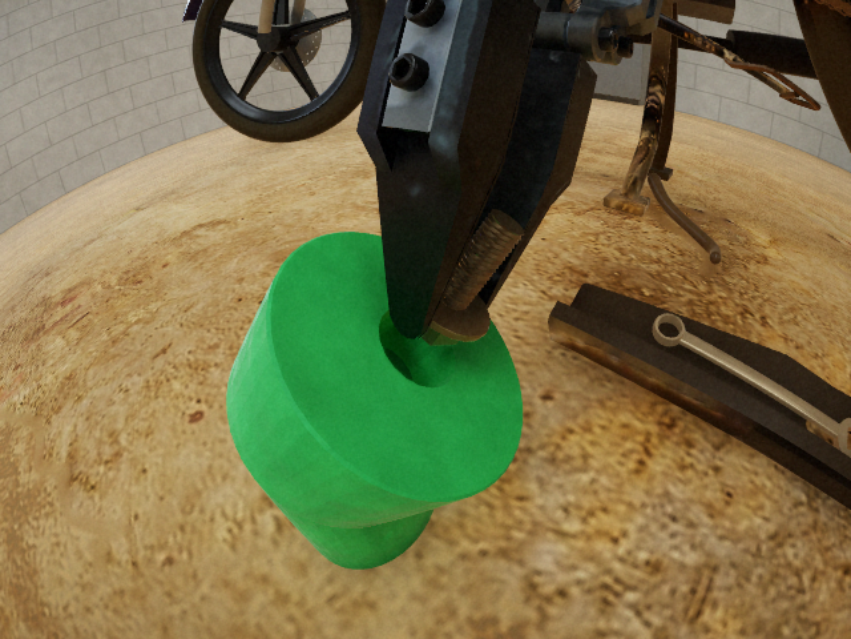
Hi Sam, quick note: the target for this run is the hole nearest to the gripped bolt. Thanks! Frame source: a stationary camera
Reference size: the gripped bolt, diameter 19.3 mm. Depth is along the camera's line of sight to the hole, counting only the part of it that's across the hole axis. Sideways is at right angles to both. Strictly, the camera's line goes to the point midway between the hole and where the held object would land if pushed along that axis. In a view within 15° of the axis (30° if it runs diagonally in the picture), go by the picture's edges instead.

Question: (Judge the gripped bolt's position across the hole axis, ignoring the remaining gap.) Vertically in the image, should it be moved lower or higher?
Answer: Lower
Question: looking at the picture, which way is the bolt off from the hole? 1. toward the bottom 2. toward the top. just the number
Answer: 2
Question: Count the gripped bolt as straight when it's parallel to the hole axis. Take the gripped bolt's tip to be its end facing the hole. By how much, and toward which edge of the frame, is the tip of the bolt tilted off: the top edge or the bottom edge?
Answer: 9° toward the bottom edge
